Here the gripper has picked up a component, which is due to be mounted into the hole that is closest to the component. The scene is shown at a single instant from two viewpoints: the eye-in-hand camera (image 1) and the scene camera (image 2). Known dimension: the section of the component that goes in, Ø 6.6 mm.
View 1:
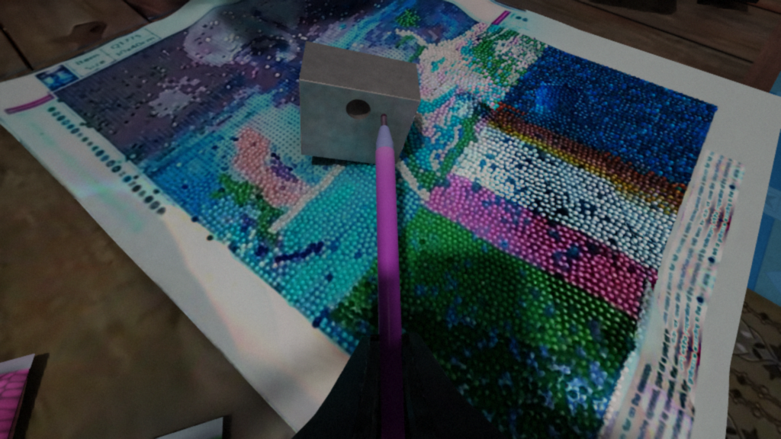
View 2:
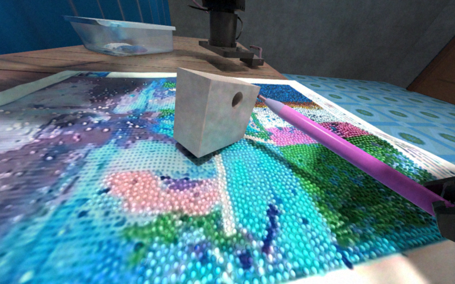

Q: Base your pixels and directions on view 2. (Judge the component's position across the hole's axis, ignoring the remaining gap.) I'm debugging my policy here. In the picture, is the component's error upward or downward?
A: Upward

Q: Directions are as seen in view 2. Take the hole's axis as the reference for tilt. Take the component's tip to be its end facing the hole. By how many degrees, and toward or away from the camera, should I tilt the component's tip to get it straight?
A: 4 degrees, away from the camera.

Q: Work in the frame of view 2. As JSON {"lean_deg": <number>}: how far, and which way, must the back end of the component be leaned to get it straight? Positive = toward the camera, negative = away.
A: {"lean_deg": 4}

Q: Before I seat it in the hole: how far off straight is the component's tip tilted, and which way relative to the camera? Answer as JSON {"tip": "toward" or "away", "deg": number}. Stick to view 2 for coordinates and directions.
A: {"tip": "toward", "deg": 4}

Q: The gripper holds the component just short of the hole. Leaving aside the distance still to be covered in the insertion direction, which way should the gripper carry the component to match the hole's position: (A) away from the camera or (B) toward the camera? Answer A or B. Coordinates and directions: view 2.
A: B

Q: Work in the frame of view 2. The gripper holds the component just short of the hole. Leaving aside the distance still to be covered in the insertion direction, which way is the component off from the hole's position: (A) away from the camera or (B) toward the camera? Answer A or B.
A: A

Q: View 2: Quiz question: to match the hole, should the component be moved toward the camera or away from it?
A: Toward it

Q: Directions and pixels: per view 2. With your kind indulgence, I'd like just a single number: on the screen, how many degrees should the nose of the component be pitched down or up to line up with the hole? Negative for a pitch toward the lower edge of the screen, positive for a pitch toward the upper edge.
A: -10°
